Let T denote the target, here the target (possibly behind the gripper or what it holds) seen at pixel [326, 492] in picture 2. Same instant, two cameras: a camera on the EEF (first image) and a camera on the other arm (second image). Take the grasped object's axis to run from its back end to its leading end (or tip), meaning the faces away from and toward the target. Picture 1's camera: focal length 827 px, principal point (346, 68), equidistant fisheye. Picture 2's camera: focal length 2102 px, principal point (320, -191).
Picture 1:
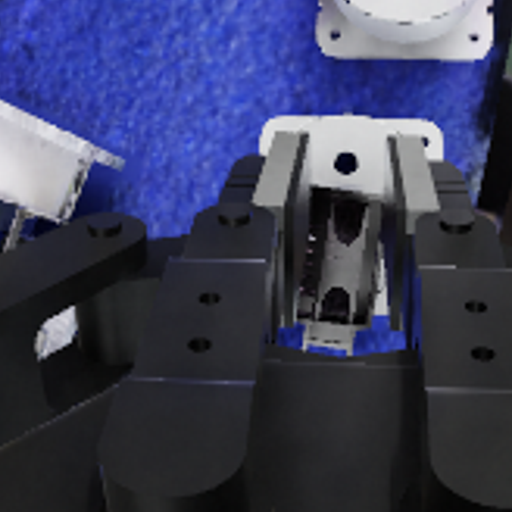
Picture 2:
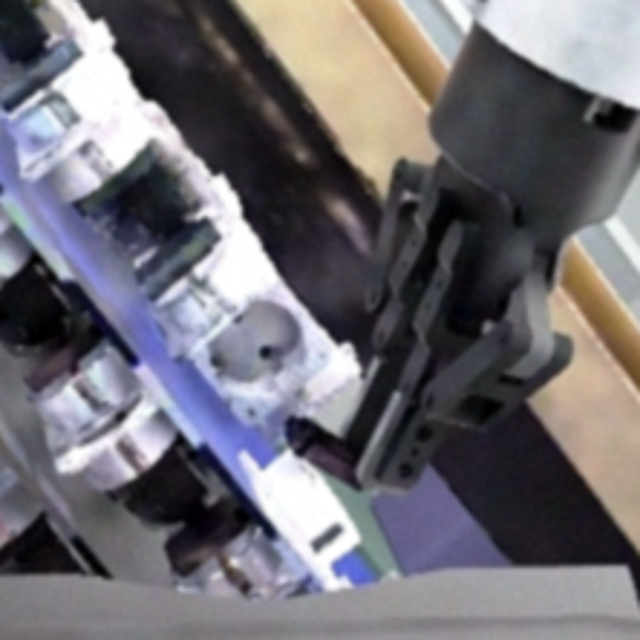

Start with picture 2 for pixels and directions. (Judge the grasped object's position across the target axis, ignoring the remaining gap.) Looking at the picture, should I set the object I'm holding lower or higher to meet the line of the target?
lower
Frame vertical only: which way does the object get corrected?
Toward the bottom
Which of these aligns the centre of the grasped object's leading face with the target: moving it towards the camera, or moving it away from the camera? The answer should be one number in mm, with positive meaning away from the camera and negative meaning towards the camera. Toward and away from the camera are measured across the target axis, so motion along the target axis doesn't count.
7.3
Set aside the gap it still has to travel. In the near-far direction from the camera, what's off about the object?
It's too near the camera.
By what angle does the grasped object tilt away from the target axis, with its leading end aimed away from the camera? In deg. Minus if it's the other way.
14
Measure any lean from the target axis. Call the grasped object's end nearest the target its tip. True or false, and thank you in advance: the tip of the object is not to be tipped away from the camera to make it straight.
True
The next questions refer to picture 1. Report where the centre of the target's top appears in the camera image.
(344, 205)
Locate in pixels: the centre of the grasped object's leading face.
(337, 260)
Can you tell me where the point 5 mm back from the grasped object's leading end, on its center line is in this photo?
(336, 267)
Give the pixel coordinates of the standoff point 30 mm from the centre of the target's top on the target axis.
(334, 184)
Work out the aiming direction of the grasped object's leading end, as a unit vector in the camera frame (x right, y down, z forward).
[0.01, -0.03, 1.00]
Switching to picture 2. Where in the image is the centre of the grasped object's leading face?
(321, 459)
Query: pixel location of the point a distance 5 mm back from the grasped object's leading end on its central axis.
(330, 449)
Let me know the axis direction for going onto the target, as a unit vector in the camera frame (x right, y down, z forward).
[-0.80, 0.60, -0.09]
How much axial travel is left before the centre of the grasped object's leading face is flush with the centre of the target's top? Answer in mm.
6.3 mm
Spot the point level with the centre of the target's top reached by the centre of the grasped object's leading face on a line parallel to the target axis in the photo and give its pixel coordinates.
(307, 470)
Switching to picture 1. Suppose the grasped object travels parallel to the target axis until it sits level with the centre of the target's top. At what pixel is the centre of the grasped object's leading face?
(339, 262)
